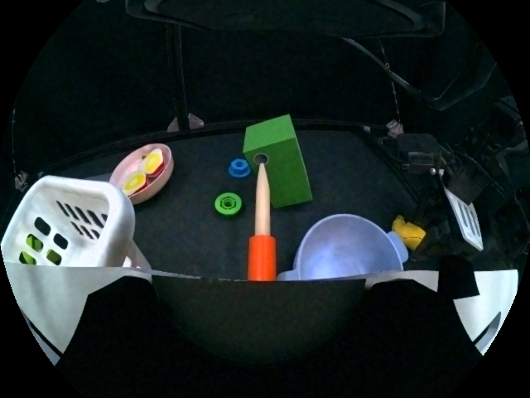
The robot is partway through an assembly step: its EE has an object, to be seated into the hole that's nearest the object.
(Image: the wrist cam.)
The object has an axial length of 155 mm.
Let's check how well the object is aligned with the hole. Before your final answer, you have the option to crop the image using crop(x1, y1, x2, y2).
crop(220, 140, 320, 240)
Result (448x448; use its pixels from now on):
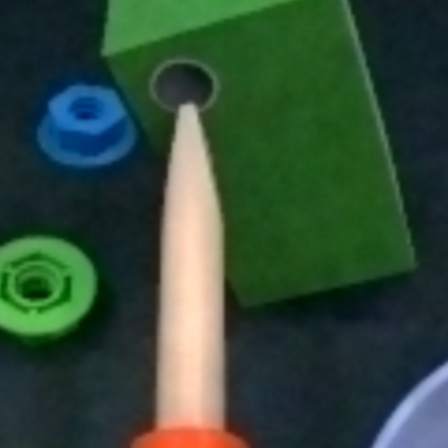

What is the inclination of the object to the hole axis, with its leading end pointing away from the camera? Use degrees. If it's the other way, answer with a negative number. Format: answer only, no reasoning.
-5.4

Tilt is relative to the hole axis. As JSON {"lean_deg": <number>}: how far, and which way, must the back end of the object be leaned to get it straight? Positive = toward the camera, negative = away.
{"lean_deg": 5.4}

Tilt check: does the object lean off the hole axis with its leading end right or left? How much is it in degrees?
Right, 0.7°

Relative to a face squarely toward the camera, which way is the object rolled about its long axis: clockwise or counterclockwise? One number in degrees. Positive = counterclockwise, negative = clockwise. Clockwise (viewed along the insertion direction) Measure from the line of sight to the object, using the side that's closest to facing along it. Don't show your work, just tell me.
14.0

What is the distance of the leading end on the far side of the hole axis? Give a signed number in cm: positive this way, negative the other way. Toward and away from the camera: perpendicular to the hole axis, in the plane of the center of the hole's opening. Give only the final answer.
0.46

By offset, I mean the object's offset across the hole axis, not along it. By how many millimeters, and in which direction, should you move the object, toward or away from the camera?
4.6 mm toward the camera

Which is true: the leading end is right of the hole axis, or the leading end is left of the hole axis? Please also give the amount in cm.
Right, 0.23 cm

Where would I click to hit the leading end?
(194, 122)

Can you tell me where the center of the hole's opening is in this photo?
(184, 87)

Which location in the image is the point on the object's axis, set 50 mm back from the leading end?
(191, 318)

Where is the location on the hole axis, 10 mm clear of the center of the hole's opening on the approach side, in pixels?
(183, 116)

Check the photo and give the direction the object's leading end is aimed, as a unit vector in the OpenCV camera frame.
[0.01, -0.83, 0.55]

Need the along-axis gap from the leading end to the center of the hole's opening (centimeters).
0.68 cm

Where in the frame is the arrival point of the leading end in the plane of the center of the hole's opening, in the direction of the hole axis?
(194, 102)

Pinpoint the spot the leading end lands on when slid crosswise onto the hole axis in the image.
(183, 106)

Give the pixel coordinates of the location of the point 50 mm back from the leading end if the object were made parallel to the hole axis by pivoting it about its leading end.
(195, 304)
